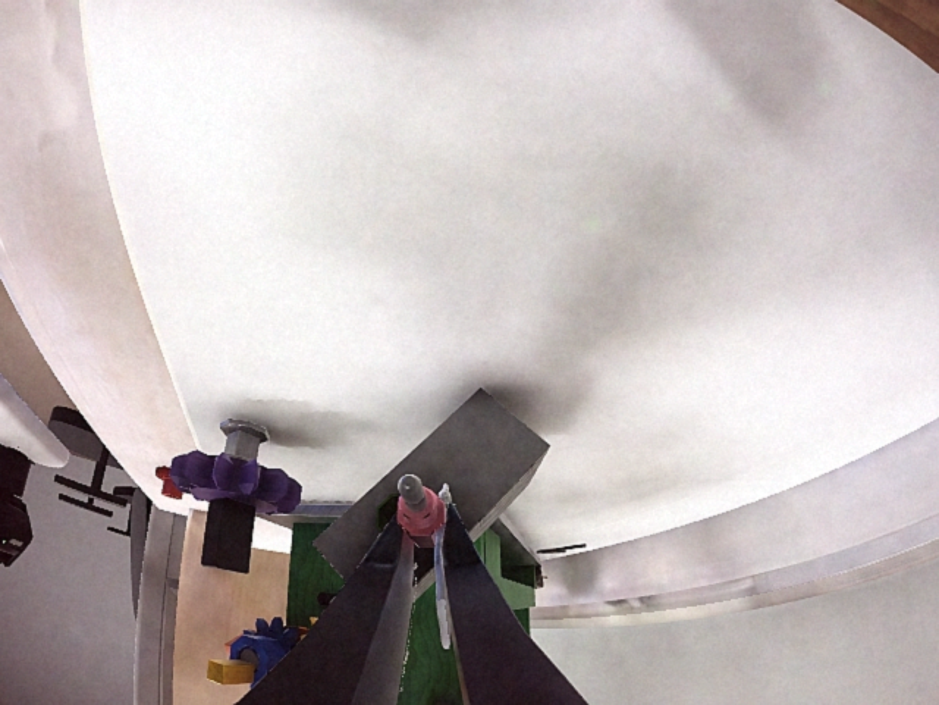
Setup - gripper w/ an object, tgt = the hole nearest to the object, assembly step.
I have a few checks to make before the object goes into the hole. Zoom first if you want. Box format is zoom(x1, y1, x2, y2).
zoom(340, 430, 510, 600)
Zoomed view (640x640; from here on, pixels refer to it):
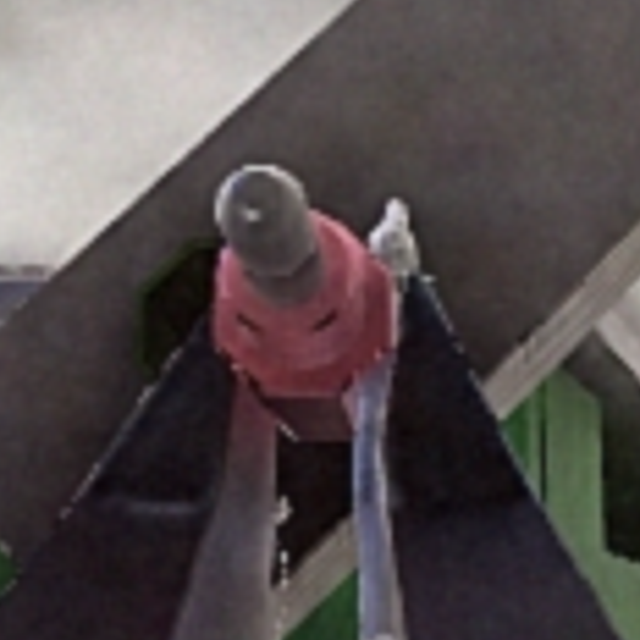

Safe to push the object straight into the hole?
No. Shift the object 7.0 mm to the left and 3.0 mm toward the top of the picture. Then slide it straight in.

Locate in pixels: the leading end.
(327, 368)

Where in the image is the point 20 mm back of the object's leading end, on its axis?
(301, 306)

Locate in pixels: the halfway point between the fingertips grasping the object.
(321, 327)

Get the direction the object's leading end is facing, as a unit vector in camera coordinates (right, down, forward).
[-0.01, 0.53, 0.85]

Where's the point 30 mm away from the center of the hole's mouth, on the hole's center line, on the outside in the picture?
(167, 218)

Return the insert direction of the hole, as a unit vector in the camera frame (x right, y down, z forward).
[-0.03, 0.53, 0.85]

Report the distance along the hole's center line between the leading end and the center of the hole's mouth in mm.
Can't tell exactly from nearly end-on: probably 0 to 12 mm. A look from the side would help.

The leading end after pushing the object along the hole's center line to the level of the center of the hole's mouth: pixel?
(330, 375)

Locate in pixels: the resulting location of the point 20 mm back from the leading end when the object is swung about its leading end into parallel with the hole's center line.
(308, 308)
